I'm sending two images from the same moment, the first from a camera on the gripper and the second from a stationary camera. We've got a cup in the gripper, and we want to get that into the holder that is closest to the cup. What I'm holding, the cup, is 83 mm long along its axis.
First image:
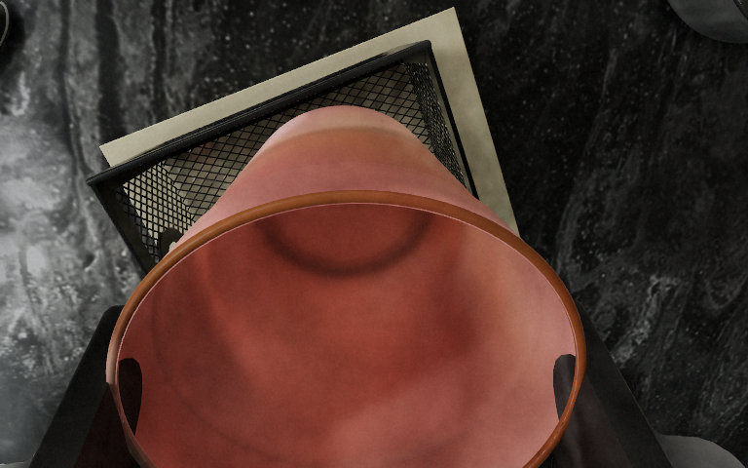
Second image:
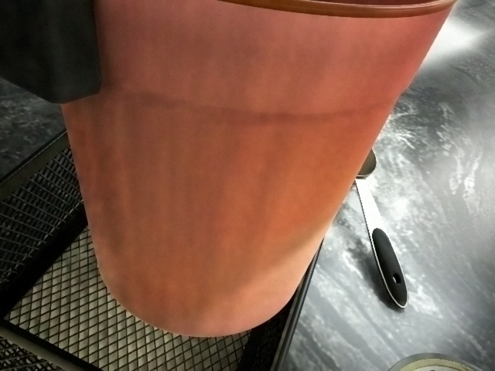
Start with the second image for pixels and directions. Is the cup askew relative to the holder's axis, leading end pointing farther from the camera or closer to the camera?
closer

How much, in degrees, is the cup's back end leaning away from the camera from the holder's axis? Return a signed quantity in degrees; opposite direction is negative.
6

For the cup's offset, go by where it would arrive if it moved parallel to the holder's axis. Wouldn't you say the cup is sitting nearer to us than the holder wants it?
Yes

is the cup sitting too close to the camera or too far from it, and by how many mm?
too close to the camera, 18.4 mm

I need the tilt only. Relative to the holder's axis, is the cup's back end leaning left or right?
left

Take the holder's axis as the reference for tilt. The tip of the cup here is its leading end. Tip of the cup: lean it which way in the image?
Left
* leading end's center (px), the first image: (344, 196)
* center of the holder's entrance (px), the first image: (320, 252)
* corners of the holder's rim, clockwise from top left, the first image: (92, 183), (427, 46), (510, 310), (235, 415)
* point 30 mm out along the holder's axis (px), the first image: (318, 293)
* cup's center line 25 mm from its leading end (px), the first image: (345, 235)
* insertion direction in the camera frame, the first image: [-0.09, -0.34, 0.94]
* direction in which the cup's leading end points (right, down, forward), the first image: [-0.07, -0.48, 0.88]
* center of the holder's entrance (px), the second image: (173, 209)
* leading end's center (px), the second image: (201, 254)
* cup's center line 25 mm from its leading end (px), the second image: (211, 187)
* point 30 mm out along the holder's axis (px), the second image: (189, 138)
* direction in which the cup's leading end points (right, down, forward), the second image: [-0.16, 0.78, 0.61]
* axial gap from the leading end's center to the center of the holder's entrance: 0.51 cm
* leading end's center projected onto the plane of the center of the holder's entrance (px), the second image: (198, 264)
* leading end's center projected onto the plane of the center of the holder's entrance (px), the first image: (343, 192)
